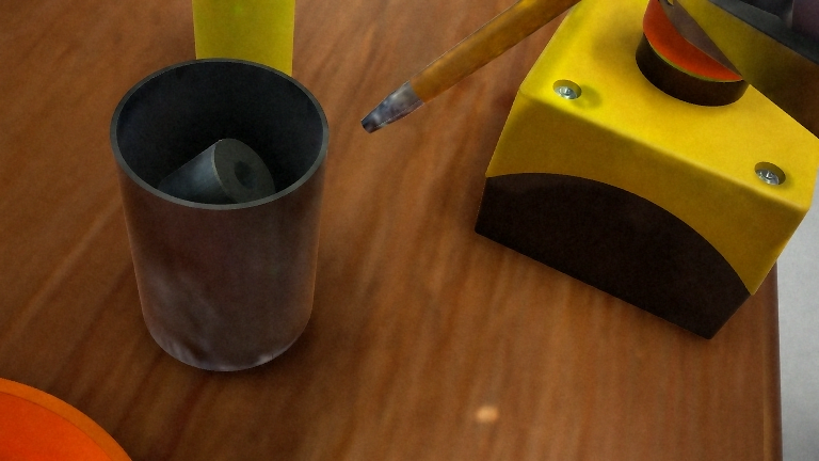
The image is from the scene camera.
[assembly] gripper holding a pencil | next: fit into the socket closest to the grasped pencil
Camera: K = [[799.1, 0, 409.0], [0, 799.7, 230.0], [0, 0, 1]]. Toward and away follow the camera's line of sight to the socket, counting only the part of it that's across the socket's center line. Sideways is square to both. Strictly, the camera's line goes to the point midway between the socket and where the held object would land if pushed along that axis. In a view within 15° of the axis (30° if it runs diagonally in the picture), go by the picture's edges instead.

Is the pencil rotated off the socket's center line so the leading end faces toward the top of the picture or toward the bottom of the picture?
down
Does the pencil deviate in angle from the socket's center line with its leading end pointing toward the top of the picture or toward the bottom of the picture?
down
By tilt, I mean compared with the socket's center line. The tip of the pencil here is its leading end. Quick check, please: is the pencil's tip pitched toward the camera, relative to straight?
Yes
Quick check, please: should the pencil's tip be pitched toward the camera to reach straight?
No
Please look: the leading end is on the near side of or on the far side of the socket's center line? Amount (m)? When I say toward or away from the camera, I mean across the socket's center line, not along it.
near side, 0.004 m
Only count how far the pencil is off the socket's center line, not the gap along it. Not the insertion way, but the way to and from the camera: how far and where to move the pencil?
4 mm farther from the camera
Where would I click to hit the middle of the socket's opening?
(245, 175)
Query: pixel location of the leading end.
(366, 126)
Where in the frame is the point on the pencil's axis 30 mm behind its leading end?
(492, 39)
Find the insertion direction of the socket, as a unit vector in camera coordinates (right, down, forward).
[-0.80, 0.43, 0.43]
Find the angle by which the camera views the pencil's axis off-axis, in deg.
71°
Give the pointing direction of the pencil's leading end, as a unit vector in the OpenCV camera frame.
[-0.80, 0.49, 0.35]
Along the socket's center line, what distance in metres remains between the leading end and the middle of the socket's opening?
0.032 m
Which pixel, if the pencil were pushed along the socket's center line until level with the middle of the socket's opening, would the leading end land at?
(250, 200)
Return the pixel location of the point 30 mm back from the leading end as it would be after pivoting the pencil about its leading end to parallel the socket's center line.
(494, 46)
